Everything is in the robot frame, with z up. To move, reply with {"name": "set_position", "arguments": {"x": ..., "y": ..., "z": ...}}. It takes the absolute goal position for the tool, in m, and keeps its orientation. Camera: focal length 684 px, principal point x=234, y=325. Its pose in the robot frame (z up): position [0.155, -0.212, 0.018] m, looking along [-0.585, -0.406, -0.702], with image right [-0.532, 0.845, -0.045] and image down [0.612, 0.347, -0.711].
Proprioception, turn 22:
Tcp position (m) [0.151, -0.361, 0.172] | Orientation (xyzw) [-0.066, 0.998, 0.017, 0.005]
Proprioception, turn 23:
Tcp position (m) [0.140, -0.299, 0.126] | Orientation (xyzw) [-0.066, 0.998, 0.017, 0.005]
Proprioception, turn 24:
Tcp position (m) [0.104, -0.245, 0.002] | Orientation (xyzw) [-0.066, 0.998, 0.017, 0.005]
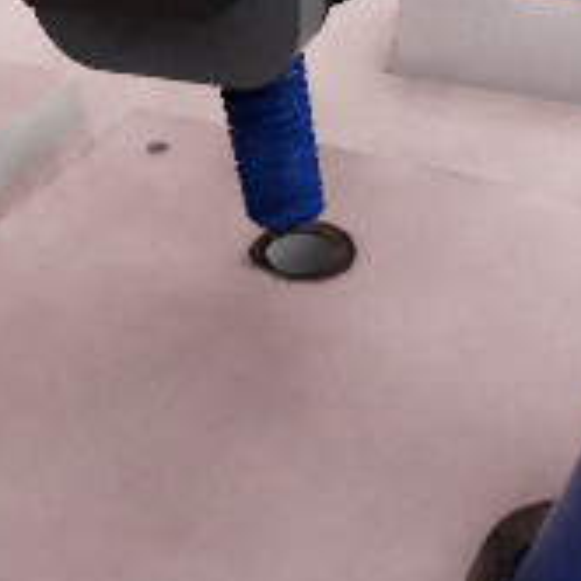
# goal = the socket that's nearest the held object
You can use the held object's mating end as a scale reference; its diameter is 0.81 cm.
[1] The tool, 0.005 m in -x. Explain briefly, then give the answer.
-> Now at [0.104, -0.245, 0.002]
Move by [-0.005, 0.000, 0.000]
x: 0.104 - 0.005 = 0.099
y: -0.245 + 0.000 = -0.245
z: 0.002 + 0.000 = 0.002
Answer: {"name": "set_position", "arguments": {"x": 0.099, "y": -0.245, "z": 0.002}}
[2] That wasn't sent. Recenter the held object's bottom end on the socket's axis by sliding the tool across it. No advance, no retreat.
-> {"name": "set_position", "arguments": {"x": 0.098, "y": -0.246, "z": 0.002}}
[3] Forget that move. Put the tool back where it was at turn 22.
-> {"name": "set_position", "arguments": {"x": 0.151, "y": -0.361, "z": 0.172}}
